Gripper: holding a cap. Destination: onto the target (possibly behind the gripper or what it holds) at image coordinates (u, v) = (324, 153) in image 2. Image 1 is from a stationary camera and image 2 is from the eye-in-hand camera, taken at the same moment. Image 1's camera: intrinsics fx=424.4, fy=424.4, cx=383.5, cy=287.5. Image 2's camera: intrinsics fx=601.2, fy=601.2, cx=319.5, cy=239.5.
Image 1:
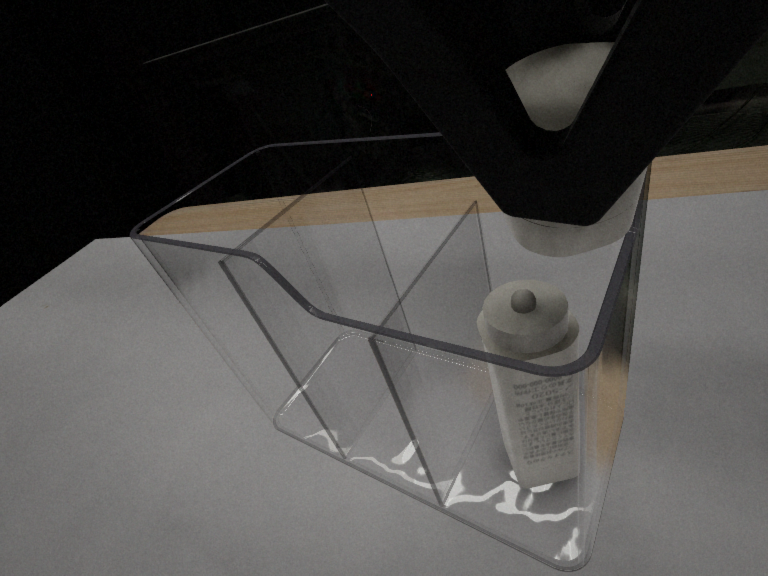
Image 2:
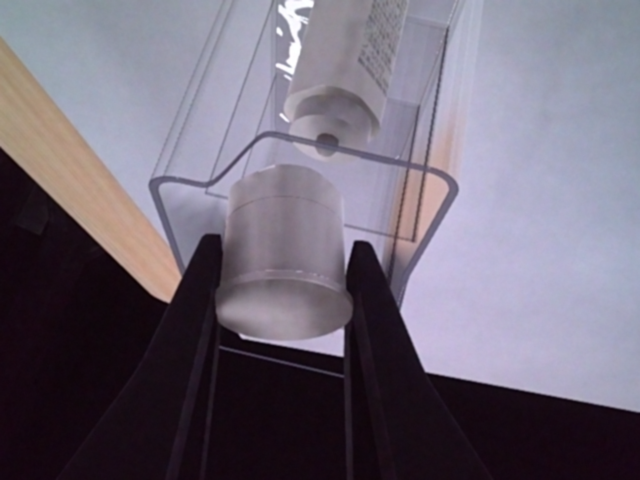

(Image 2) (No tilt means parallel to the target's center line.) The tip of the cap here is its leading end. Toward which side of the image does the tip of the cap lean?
Left
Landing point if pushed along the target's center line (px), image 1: (566, 284)
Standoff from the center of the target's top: 1.91 cm
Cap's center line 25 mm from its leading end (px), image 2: (282, 307)
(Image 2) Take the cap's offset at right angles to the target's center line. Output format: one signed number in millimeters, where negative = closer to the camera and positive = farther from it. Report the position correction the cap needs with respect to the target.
7.9
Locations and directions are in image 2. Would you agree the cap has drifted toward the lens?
Yes
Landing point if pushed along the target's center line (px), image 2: (306, 128)
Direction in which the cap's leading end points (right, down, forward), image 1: [0.26, 0.59, 0.77]
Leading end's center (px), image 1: (564, 211)
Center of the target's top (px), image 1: (522, 292)
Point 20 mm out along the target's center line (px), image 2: (305, 226)
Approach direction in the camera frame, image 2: [0.22, -0.88, 0.42]
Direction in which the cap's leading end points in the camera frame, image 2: [0.00, -0.84, 0.54]
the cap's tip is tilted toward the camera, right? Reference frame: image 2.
no
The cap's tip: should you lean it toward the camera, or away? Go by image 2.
toward
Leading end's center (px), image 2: (286, 201)
